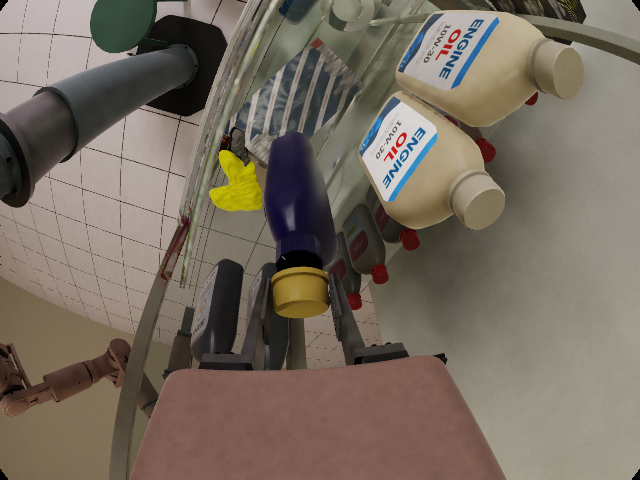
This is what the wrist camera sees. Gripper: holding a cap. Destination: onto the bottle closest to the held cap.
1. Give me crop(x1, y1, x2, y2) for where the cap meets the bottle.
crop(230, 220, 340, 330)
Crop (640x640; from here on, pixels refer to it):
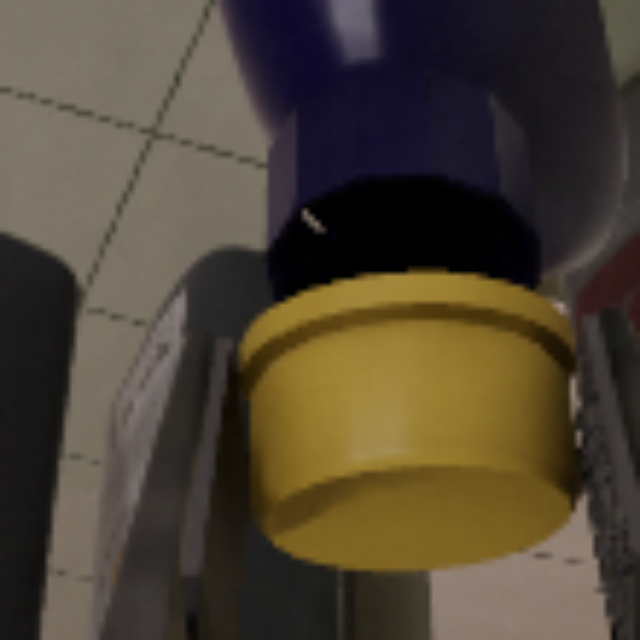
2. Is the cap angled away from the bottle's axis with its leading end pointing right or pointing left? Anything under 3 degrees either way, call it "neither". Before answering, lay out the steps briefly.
Leading end at (407, 353)
20 mm back along its center line: (415, 489)
If it were straight, that would be at (413, 473)
The difference has a component of 0.6 px right
At about 7.73 px/mm, that's 0.6 / 7.73 = 0.1 mm
Its back end leans asin(0.1 / 20) = 0° that way
Answer: neither
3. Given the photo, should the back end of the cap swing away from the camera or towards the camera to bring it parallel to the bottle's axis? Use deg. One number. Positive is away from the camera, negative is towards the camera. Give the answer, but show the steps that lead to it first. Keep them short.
Leading end at (407, 353)
20 mm back along its center line: (415, 489)
If it were straight, that would be at (413, 473)
The difference has a component of 19.7 px away from the camera
At about 4.34 px/mm, that's 19.7 / 4.34 = 4.5 mm
Its back end leans asin(4.5 / 20) = 13° that way, so its leading end points towards the camera
Answer: -13
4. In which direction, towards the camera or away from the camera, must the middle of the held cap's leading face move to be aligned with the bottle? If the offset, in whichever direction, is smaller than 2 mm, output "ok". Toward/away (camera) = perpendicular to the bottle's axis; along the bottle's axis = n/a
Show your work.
Leading end at (407, 353), bottle at (404, 270)
Gap along the axis ≈ 15.0 mm
Pushed straight on, it lands at (402, 271)
Its miss has a component of 0.9 px away from the camera
Scale that way ≈ 4.69 px/mm
Offset = 0.9 / 4.69 = 0.2 mm
Answer: ok
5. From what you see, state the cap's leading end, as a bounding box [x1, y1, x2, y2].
[239, 272, 574, 420]
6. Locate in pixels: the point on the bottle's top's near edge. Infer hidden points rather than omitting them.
(398, 171)
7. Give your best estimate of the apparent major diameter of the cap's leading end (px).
335 px
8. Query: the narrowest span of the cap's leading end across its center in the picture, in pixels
148 px
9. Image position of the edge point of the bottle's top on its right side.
(542, 263)
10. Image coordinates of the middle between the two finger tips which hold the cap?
(410, 401)
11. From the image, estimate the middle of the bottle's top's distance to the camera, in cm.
22.5 cm
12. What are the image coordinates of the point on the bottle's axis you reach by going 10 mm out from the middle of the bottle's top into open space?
(406, 324)
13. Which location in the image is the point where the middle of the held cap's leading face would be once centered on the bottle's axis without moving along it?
(408, 352)
